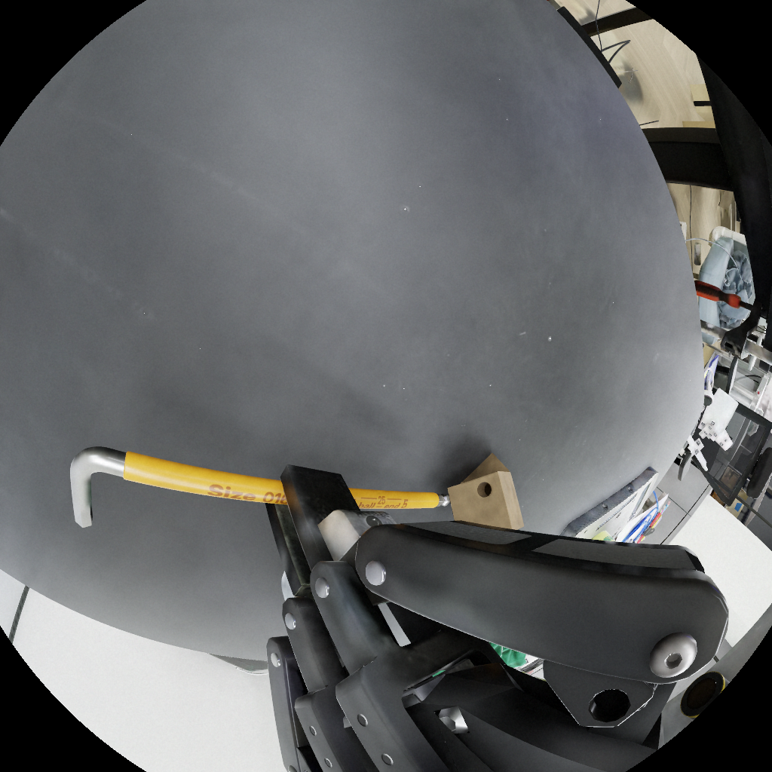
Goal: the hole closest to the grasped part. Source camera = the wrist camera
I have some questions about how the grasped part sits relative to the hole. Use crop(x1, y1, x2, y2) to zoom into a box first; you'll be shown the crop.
crop(400, 440, 510, 550)
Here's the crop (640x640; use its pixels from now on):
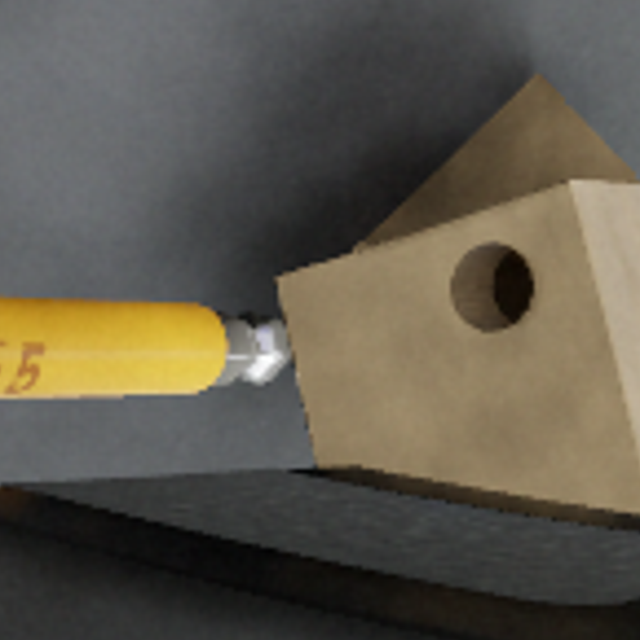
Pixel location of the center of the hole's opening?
(491, 287)
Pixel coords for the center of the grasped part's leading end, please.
(268, 347)
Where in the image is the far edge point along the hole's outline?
(450, 290)
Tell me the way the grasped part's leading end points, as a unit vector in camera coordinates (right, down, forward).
[0.70, 0.27, 0.66]
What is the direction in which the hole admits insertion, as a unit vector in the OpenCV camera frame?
[0.65, 0.26, 0.72]
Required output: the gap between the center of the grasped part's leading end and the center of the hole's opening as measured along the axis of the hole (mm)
31 mm
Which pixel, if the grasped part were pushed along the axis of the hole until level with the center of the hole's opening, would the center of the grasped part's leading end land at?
(415, 334)
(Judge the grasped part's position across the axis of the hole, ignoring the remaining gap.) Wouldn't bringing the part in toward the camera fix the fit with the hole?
Yes
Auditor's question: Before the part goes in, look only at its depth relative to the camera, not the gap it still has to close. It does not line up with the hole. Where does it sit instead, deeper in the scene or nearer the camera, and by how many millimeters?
Deeper in the scene, 9 mm
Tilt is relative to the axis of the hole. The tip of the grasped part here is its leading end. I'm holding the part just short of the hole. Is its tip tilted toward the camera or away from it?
Toward the camera.
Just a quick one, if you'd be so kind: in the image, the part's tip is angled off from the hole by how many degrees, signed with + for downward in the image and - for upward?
+2°
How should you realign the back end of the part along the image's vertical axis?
Tilt it down
